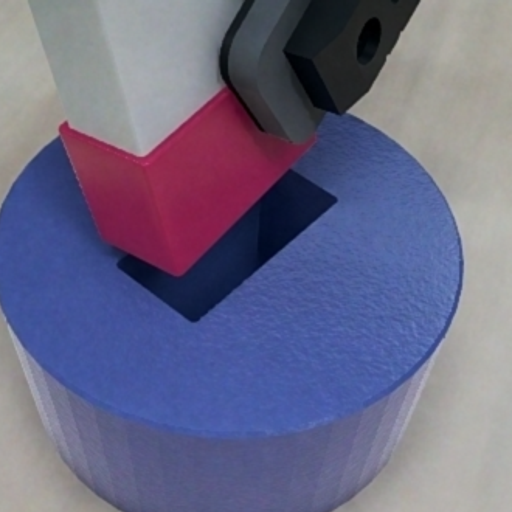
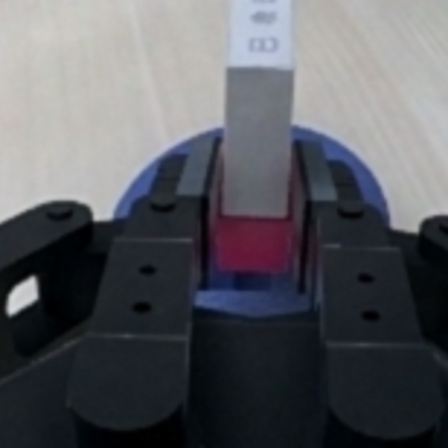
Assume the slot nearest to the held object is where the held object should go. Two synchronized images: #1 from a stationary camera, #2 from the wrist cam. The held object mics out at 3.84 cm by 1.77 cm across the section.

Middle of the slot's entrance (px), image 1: (231, 230)
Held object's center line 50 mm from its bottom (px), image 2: (259, 72)
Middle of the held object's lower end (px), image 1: (212, 188)
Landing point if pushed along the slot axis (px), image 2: (258, 228)

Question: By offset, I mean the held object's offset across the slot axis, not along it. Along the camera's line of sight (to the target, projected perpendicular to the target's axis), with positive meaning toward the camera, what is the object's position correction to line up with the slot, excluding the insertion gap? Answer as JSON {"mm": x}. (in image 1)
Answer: {"mm": 2.6}

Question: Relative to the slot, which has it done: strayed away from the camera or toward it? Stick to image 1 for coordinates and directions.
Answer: away
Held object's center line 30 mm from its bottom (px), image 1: (175, 21)

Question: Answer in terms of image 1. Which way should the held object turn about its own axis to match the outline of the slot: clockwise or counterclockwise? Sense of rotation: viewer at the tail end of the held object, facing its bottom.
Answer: Clockwise

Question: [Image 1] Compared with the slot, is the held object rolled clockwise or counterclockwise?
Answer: Counterclockwise
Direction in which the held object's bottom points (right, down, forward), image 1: [0.12, 0.59, 0.80]
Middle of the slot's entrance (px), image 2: (243, 229)

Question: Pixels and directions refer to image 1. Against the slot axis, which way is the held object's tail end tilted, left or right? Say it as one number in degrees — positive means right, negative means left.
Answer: -10

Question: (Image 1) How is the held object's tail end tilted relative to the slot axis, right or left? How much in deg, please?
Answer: Left, 10°
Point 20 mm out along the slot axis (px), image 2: (230, 188)
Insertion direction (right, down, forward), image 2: [0.16, 0.71, 0.69]
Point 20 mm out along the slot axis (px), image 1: (234, 140)
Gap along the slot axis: 7.6 mm

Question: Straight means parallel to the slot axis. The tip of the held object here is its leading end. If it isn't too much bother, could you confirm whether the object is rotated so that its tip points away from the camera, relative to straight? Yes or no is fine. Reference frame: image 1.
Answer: No

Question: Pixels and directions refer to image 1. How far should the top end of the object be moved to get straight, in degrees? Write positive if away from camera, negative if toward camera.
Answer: -3°
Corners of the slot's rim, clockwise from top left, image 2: (219, 175), (280, 173), (270, 290), (202, 289)
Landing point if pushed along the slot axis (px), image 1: (212, 219)
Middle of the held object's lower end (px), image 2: (254, 213)
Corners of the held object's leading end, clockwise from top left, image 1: (99, 239), (240, 111), (318, 139), (179, 279)
